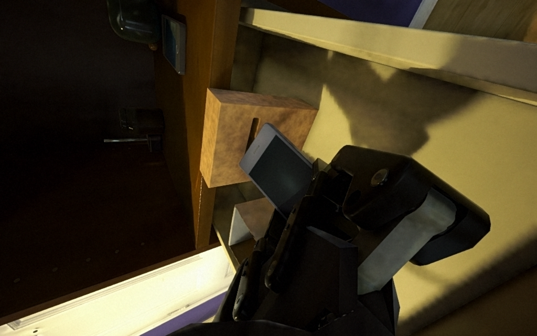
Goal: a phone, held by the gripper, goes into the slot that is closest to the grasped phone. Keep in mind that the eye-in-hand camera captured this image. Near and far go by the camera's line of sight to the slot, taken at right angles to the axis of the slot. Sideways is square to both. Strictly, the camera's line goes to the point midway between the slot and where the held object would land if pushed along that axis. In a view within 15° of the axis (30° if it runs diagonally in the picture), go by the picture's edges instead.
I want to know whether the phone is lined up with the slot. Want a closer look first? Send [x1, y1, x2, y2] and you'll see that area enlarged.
[200, 80, 340, 220]
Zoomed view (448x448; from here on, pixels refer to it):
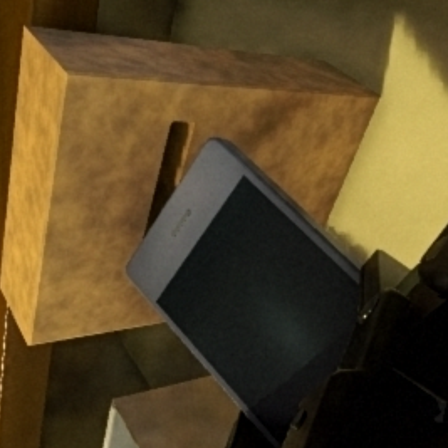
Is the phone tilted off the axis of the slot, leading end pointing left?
Yes
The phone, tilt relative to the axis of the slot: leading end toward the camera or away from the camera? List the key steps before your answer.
If it were straight, the phone would be seen about 44° from end-on
It's seen about 61° from end-on
Its back end leans 61 - 44 = 17° away from the camera, so its leading end points toward the camera
Final answer: Toward
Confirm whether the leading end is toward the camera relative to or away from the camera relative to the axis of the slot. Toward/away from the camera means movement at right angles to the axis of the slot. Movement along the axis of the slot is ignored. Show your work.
Leading end at [170, 204], slot at [164, 198]
Gap along the axis ≈ 13.8 mm
Pushed straight in, it lands at [150, 181]
Its miss has a component of 21.5 px toward the camera
Scale that way ≈ 2.39 px/mm
Offset = 21.5 / 2.39 = 9.0 mm
Final answer: Toward
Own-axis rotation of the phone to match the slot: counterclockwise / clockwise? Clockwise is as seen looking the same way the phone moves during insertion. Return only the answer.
Counterclockwise
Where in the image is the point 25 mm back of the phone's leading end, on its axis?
[225, 261]
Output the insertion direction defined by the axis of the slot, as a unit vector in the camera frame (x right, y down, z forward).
[-0.51, -0.60, 0.62]
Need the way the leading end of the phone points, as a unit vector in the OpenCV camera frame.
[-0.64, -0.68, 0.35]
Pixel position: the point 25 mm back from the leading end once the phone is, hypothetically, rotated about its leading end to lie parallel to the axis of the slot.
[212, 253]
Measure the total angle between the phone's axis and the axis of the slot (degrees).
18
